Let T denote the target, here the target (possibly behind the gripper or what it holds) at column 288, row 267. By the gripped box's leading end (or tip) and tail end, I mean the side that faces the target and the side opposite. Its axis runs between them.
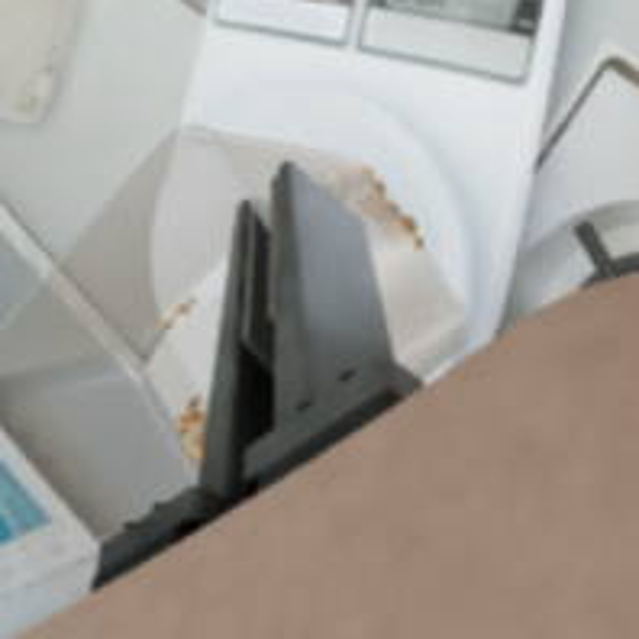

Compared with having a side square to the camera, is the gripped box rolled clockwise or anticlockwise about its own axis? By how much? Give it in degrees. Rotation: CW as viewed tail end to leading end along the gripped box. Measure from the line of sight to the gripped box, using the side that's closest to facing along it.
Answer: Anticlockwise, 15°

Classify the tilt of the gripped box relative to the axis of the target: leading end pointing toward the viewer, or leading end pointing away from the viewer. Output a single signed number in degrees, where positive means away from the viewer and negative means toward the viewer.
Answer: 0

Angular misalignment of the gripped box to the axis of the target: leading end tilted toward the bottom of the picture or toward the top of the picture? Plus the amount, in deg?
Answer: Up, 1°

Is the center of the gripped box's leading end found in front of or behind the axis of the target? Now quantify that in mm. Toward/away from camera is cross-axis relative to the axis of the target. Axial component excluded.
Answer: In front, 11 mm

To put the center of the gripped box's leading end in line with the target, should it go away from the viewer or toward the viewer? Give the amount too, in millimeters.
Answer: Away, 11 mm

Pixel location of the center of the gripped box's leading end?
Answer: (277, 345)

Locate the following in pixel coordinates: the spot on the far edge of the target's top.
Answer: (156, 306)

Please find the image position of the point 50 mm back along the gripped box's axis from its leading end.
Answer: (185, 379)

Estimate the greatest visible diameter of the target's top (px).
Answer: 366 px

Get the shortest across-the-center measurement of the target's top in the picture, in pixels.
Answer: 310 px

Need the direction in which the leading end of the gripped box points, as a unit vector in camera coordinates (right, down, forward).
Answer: [0.55, -0.12, 0.83]

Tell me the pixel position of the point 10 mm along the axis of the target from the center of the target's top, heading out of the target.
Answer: (274, 270)

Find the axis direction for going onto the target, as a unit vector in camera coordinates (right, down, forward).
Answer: [0.56, -0.11, 0.82]

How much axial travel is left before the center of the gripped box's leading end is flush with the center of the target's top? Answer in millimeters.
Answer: 36 mm

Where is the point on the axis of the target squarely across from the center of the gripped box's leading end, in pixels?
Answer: (233, 278)

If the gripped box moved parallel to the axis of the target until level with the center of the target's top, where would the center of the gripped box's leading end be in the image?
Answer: (329, 328)
